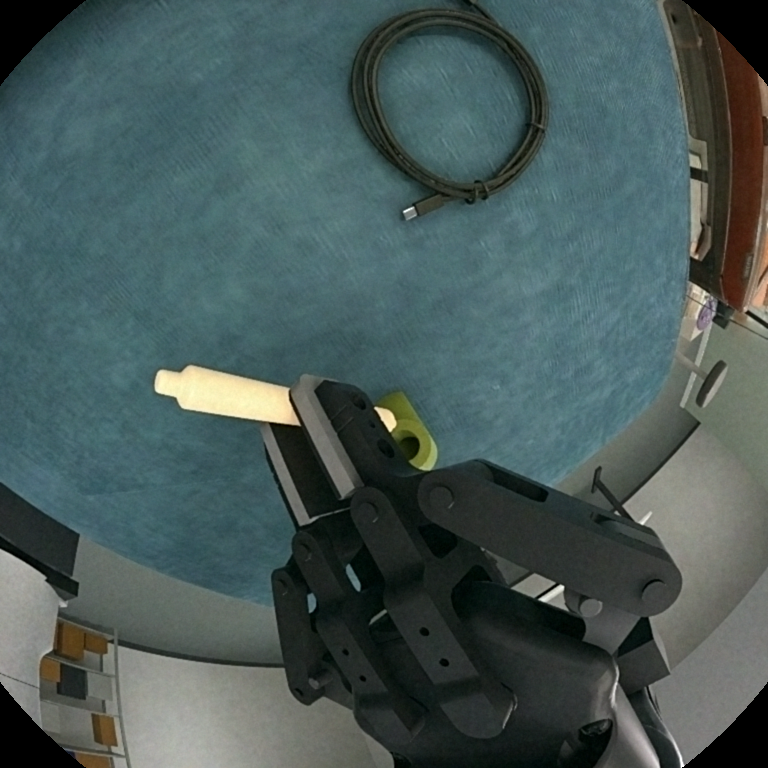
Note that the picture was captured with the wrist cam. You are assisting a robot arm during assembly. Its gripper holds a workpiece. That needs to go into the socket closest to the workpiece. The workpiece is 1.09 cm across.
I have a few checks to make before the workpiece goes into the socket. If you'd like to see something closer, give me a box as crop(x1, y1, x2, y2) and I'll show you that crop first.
crop(360, 390, 470, 500)
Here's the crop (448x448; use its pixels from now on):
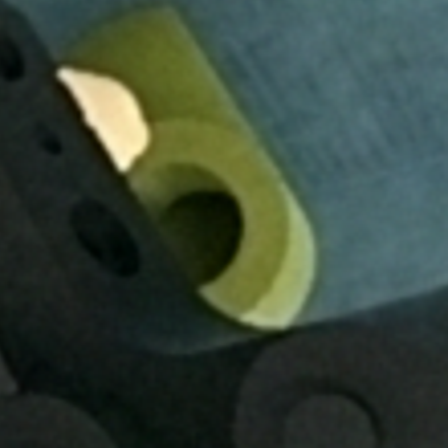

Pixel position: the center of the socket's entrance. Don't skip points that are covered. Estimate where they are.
(178, 227)

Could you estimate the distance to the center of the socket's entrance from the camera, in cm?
16.2 cm

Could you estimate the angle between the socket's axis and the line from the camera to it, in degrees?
12°

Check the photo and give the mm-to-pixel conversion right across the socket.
8.4

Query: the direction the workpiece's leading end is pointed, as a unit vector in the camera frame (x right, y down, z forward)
[0.58, 0.18, 0.79]

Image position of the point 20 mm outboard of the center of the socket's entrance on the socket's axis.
(145, 203)

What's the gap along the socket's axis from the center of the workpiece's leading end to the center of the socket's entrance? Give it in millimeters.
Hard to tell when looking along the axis: probably 5 to 22 mm. A look from the side would help.

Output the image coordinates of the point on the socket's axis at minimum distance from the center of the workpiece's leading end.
(151, 207)

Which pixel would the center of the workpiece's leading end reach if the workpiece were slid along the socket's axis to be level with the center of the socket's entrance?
(162, 163)

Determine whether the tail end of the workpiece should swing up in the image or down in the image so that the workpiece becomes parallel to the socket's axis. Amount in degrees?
Hard to tell from this view: somewhere between 29° up and 1° up. I'd look again from closer, or from another side.

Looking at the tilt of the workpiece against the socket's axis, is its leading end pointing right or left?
right

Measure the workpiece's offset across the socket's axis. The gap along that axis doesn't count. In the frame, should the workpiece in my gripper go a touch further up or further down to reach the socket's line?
down

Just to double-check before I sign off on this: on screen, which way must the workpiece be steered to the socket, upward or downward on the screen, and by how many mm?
Downward, 7.7 mm
